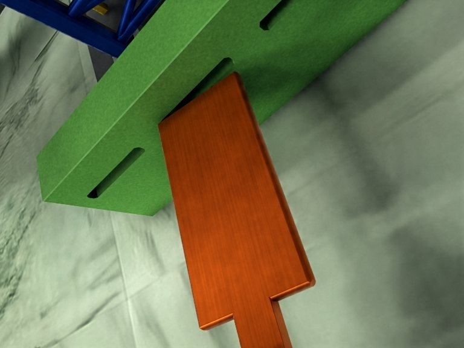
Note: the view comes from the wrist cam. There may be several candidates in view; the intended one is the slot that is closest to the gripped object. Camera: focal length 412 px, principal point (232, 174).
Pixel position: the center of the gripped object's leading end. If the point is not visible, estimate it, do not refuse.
(197, 99)
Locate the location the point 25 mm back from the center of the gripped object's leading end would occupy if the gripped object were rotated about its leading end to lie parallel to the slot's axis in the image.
(213, 140)
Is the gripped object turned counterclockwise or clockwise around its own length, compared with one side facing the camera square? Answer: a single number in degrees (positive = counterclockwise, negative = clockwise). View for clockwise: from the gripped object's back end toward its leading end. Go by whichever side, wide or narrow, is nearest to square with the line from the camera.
27
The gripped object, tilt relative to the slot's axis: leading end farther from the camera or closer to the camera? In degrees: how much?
1 degree farther
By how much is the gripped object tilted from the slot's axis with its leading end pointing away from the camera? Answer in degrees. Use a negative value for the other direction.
1
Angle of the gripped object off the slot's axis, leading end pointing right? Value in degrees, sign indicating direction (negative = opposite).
5
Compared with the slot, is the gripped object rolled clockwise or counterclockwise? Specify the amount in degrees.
9 degrees clockwise
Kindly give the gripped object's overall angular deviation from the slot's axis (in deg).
5
